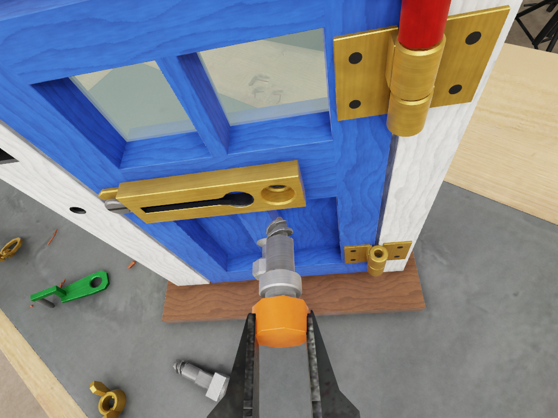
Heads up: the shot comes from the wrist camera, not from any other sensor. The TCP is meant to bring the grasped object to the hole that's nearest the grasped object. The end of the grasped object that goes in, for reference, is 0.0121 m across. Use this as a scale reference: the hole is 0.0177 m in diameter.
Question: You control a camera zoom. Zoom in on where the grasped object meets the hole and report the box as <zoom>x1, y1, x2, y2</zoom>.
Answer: <zoom>190, 130, 370, 310</zoom>
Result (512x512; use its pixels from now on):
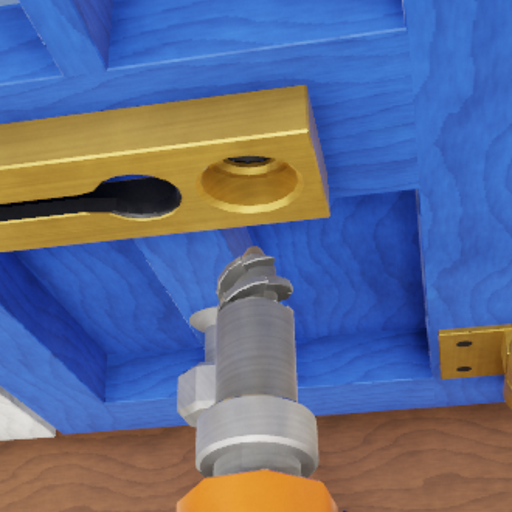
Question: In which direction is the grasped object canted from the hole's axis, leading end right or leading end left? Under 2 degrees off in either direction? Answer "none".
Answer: none
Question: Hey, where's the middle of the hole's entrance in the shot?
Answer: (249, 184)
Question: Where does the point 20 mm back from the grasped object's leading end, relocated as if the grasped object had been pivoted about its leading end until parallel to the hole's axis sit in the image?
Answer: (256, 364)
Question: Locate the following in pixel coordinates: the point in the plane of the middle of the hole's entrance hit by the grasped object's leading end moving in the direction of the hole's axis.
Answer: (252, 156)
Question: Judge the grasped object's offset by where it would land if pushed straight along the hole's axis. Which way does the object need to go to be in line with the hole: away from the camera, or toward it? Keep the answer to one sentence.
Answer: It needs to go away from the camera.
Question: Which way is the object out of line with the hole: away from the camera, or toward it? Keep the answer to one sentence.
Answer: It is out of line toward the camera.
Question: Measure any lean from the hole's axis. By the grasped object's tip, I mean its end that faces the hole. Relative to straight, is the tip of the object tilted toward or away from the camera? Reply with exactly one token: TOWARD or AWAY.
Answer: AWAY
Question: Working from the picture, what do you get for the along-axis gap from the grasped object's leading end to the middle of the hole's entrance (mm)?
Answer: 18
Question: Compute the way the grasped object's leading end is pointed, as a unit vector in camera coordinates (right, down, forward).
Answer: [-0.01, -0.77, 0.64]
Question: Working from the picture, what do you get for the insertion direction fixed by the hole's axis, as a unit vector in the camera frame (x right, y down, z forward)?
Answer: [-0.02, -0.87, 0.49]
